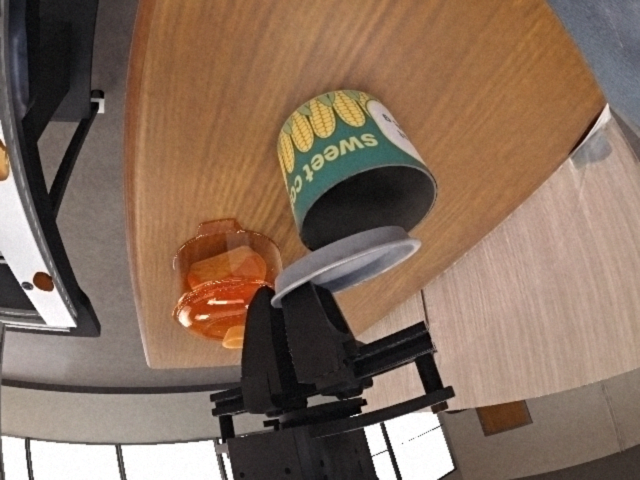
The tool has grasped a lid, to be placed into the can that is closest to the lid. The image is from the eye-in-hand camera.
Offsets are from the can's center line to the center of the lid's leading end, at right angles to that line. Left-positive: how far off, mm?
18.8 mm

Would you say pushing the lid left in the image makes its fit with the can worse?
Yes

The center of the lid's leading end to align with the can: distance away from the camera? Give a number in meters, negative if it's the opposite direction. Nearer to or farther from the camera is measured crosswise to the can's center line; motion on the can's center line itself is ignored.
-0.0016

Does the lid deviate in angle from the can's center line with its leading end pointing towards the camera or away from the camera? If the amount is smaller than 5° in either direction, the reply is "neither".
towards

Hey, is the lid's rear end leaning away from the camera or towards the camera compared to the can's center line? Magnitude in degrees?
15° away
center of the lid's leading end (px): (340, 259)
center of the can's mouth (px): (370, 216)
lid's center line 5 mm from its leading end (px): (345, 270)
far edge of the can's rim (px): (379, 248)
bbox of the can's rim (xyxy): [301, 164, 434, 255]
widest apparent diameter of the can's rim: 140 px
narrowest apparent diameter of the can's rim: 78 px
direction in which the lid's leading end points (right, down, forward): [-0.36, -0.88, 0.30]
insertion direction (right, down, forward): [-0.25, -0.81, 0.53]
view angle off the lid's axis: 78°
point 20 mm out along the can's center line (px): (387, 254)
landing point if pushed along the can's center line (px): (331, 233)
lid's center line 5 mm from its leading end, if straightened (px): (344, 269)
